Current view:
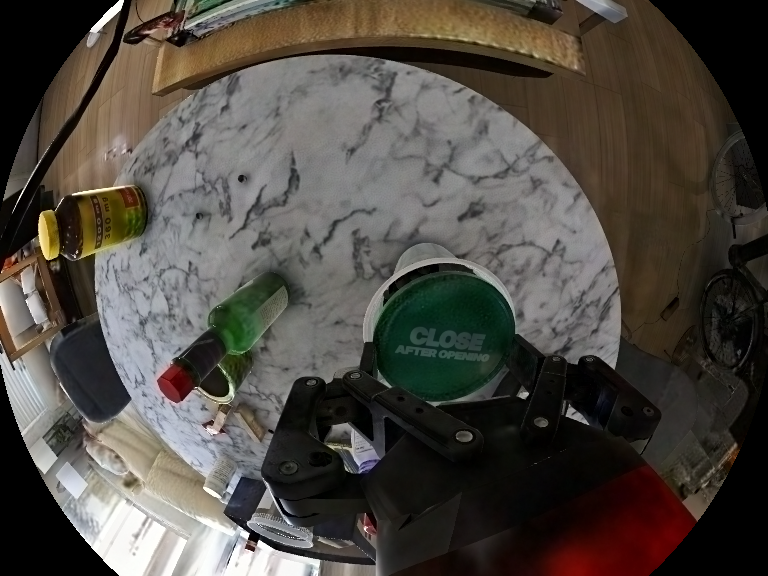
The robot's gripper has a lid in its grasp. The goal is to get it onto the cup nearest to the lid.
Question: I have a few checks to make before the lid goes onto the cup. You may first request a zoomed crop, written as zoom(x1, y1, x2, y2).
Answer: zoom(330, 240, 580, 490)
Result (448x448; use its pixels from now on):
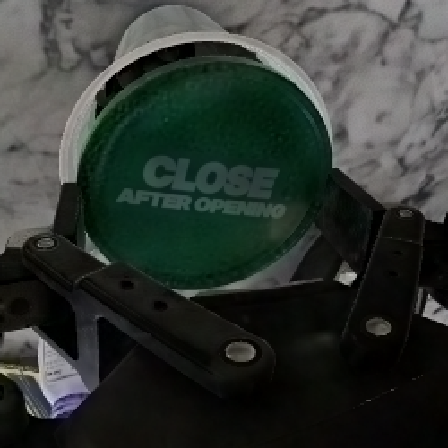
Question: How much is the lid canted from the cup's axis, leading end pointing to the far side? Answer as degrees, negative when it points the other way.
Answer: 1
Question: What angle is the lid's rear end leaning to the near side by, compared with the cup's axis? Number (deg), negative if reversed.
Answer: 1
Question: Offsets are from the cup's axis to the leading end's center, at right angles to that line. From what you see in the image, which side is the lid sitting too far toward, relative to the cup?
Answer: The right
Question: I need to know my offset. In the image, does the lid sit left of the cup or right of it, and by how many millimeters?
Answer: Right of it, 1.3 mm
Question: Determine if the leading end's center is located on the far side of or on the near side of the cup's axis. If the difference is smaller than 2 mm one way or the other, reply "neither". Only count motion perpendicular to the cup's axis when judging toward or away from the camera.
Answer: neither
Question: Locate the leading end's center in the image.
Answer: (206, 180)
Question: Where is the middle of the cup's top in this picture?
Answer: (200, 172)
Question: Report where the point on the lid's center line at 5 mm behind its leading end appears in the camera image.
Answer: (209, 188)
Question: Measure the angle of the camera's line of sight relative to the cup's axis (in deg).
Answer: 32
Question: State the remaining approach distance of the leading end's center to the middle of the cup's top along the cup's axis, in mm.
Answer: 4.5 mm
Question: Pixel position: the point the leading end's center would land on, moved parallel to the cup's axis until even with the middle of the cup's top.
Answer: (204, 174)
